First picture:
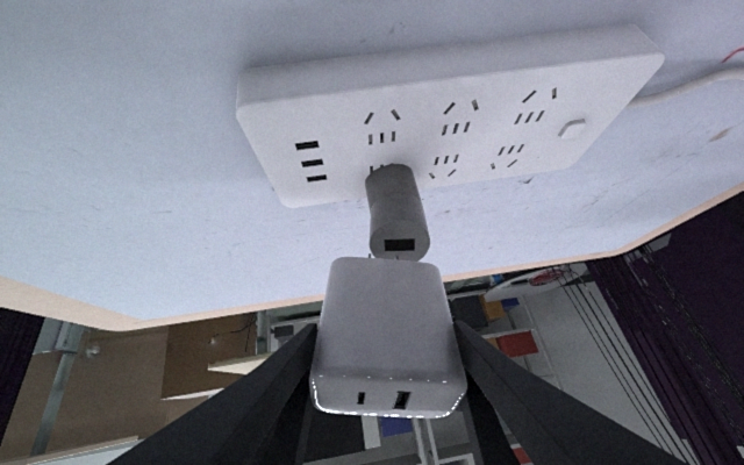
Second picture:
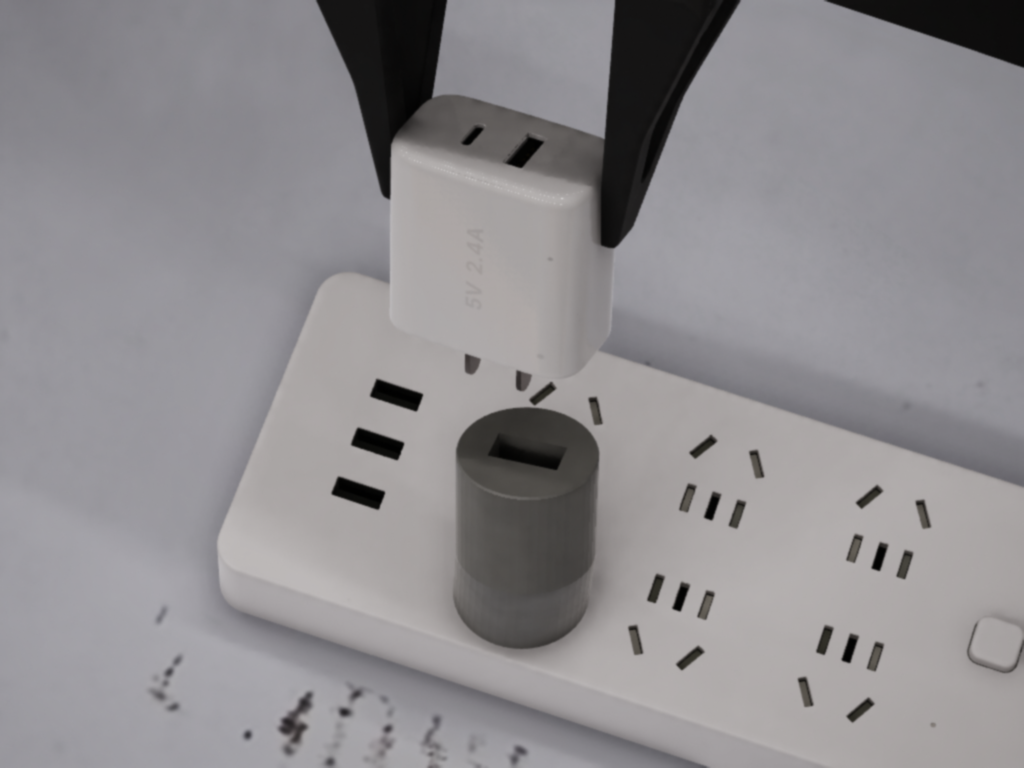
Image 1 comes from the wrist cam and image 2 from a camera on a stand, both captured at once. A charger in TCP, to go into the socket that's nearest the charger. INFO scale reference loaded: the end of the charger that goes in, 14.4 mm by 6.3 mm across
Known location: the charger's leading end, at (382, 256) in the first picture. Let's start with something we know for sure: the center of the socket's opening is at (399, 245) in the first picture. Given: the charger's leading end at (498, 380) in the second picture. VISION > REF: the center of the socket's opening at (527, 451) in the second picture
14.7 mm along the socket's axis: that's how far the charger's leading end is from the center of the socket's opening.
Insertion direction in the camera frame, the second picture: [-0.01, 0.78, 0.62]
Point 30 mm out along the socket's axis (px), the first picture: (402, 287)
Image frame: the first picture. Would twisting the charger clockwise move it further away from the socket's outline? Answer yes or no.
Yes
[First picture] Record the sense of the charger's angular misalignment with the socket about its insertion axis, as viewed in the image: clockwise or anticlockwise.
clockwise
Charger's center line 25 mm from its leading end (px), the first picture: (383, 296)
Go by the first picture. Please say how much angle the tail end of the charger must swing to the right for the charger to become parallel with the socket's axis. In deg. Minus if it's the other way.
-1
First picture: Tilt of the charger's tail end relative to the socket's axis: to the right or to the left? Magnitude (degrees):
1° right
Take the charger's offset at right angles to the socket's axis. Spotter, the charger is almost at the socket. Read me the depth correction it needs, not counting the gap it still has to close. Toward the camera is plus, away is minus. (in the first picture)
-5.5 mm
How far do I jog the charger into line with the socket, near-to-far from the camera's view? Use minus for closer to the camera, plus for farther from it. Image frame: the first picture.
+5.5 mm
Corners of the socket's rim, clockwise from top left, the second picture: (498, 433), (567, 447), (556, 470), (487, 455)
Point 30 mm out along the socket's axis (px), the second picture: (529, 349)
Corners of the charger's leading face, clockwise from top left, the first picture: (368, 251), (398, 253), (396, 261), (367, 259)
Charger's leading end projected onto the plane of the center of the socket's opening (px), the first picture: (382, 237)
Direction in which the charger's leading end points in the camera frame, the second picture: [-0.02, 0.78, 0.62]
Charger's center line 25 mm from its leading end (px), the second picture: (500, 293)
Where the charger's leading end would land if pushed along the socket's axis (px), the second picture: (497, 429)
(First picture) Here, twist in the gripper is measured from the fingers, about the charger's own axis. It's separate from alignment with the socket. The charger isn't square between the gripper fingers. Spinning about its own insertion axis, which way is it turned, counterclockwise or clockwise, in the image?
clockwise
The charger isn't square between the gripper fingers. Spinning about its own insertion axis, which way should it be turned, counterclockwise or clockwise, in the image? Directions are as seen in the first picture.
counterclockwise
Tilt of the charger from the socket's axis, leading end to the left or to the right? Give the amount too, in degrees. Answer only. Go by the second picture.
1° left
